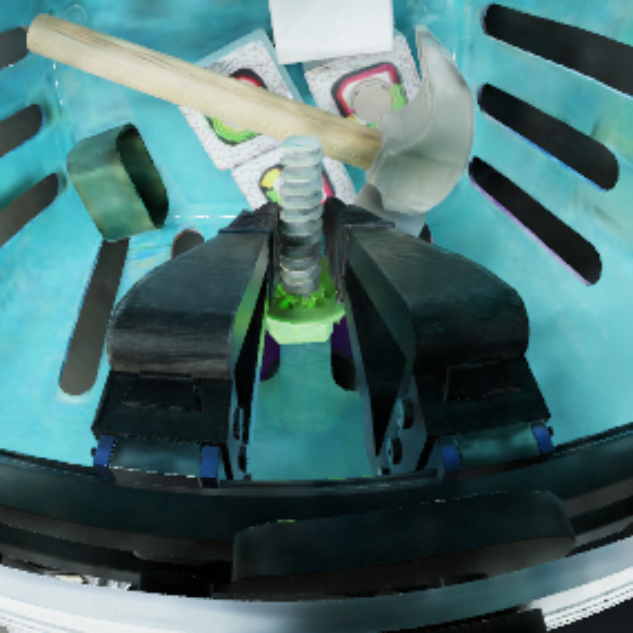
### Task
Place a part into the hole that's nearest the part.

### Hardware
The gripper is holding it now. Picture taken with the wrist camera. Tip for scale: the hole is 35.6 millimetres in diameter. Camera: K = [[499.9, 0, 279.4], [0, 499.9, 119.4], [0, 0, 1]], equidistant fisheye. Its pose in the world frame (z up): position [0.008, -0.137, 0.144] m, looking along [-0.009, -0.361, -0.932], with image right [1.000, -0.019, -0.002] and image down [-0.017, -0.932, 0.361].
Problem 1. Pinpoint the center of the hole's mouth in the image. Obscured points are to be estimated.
(315, 381)
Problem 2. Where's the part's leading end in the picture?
(299, 317)
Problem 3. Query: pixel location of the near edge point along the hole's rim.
(315, 416)
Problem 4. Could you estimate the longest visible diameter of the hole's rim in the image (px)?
88 px
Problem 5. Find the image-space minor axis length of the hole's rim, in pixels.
66 px
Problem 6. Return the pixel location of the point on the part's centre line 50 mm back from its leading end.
(301, 172)
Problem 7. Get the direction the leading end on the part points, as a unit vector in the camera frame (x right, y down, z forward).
[0.01, 0.95, 0.32]
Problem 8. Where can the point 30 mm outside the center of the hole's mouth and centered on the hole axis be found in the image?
(317, 331)
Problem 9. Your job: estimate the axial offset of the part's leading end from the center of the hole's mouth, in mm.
54.4 mm
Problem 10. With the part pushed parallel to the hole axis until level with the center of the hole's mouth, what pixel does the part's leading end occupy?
(299, 416)
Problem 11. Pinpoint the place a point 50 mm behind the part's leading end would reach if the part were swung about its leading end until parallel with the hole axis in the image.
(300, 175)
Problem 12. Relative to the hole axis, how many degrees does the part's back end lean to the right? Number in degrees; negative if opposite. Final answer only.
0
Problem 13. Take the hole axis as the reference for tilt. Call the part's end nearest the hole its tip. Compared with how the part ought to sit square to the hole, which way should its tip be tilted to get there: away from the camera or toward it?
Away from the camera
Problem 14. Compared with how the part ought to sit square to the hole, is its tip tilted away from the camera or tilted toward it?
Toward it
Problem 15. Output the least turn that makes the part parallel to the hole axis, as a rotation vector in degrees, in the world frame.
[2, 0, 1]
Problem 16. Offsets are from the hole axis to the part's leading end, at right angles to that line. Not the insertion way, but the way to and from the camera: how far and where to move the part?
18.0 mm farther from the camera
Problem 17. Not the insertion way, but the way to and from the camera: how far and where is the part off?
18.0 mm too close to the camera
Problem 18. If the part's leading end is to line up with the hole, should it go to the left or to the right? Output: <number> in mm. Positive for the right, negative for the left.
6.1
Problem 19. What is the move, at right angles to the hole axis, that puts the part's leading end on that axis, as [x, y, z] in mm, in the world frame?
[7.1, 0.0, -17.6]
